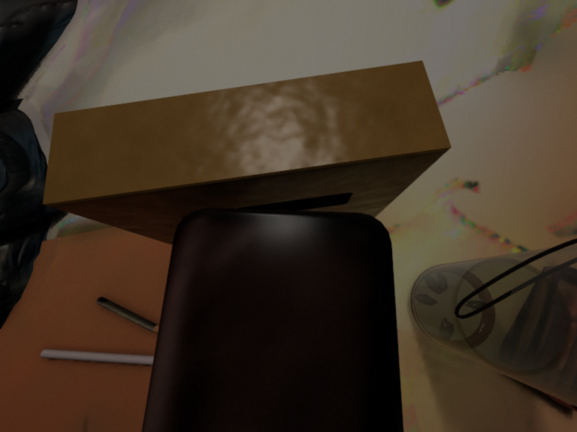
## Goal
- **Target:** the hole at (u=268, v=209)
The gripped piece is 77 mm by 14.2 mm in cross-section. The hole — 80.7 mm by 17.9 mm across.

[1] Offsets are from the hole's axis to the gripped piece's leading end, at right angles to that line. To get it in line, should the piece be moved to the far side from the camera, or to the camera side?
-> To the far side from the camera, 25.6 mm.

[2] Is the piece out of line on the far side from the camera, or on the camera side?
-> On the camera side, 25.6 mm.

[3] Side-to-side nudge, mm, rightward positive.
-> -6.3 mm

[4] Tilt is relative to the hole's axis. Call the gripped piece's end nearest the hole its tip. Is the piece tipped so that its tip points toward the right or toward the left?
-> Its tip points toward the right.

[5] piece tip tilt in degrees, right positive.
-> 10

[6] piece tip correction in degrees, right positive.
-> -10
